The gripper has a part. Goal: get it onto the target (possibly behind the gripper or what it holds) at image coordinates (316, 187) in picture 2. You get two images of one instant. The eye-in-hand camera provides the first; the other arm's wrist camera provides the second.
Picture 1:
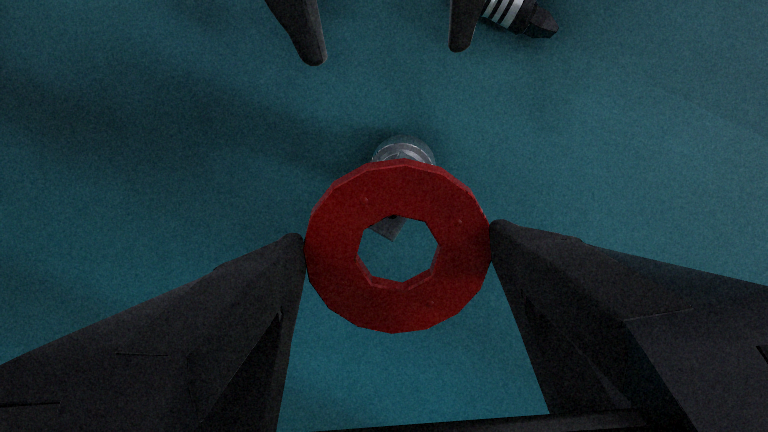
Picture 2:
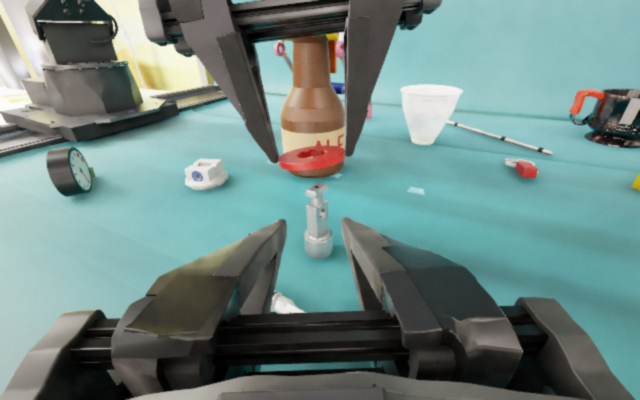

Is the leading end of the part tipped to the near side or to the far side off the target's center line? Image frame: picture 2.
near side
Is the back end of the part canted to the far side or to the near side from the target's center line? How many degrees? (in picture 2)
far side, 7 degrees
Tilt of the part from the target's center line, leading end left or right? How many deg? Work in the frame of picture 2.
right, 5 degrees
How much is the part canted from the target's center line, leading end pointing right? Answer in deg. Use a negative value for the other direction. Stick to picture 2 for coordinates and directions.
+5
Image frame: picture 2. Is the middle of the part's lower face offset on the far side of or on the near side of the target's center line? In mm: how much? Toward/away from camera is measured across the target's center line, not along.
far side, 2 mm
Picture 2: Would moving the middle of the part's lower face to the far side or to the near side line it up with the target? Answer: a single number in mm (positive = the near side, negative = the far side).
+2
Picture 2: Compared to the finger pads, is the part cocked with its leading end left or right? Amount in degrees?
Hard to tell from this view: somewhere between 8 degrees left and 23 degrees right. I'd look again from closer, or from another side.
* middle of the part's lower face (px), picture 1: (397, 244)
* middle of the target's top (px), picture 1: (391, 213)
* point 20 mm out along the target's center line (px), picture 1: (385, 239)
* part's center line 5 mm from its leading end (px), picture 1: (398, 254)
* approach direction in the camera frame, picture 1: [0.08, -0.30, 0.95]
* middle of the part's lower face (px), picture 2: (312, 160)
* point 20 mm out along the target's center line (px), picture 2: (315, 159)
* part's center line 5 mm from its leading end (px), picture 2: (311, 153)
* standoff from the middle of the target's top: 18 mm
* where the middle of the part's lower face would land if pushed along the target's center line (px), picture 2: (313, 185)
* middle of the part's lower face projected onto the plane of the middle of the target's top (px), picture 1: (401, 221)
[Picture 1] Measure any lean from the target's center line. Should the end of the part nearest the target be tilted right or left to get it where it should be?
right
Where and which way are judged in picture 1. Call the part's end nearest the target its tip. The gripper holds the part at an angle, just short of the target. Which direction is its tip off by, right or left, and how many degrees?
Left, 7 degrees
